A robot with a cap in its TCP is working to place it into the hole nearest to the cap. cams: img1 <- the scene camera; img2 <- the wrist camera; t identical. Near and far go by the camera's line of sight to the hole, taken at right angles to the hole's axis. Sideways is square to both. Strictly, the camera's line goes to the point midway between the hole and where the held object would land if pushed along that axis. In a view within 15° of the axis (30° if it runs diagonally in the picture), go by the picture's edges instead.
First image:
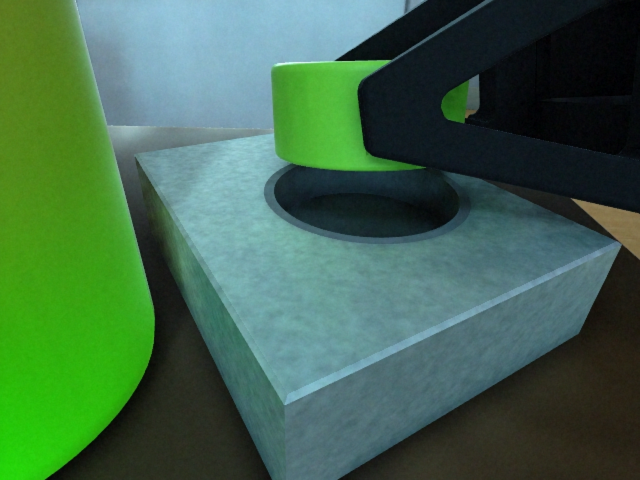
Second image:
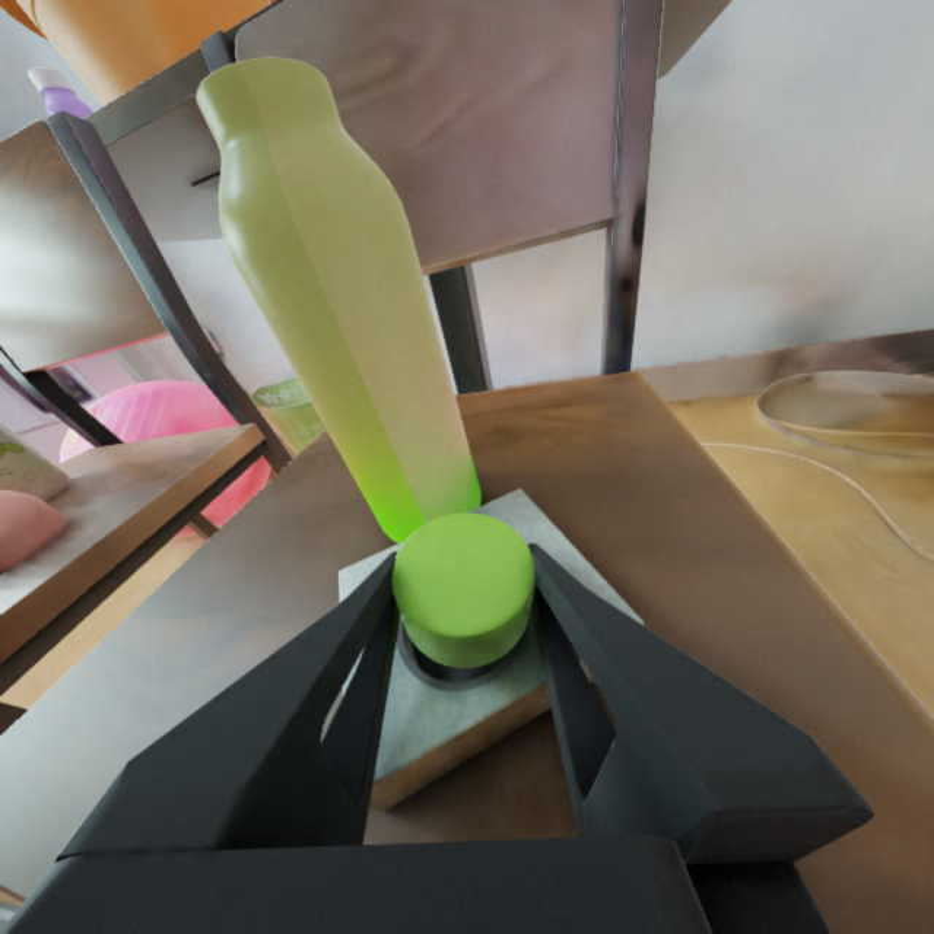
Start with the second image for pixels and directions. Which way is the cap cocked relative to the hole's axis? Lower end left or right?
Left
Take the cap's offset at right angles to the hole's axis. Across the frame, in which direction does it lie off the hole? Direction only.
right
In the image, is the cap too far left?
No
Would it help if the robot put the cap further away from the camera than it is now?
Yes
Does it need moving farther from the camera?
Yes.
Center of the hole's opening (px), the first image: x=365, y=189
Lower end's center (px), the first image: x=365, y=151
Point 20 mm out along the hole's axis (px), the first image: x=372, y=115
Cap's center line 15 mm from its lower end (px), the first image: x=367, y=92
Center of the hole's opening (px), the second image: x=460, y=609
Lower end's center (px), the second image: x=465, y=597
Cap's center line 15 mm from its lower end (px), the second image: x=463, y=573
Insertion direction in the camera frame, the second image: [0.21, 0.78, 0.59]
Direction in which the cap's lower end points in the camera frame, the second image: [0.04, 0.81, 0.59]
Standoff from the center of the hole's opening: 9.2 mm
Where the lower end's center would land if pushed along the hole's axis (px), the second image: x=470, y=609
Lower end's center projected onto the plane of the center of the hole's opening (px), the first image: x=363, y=183
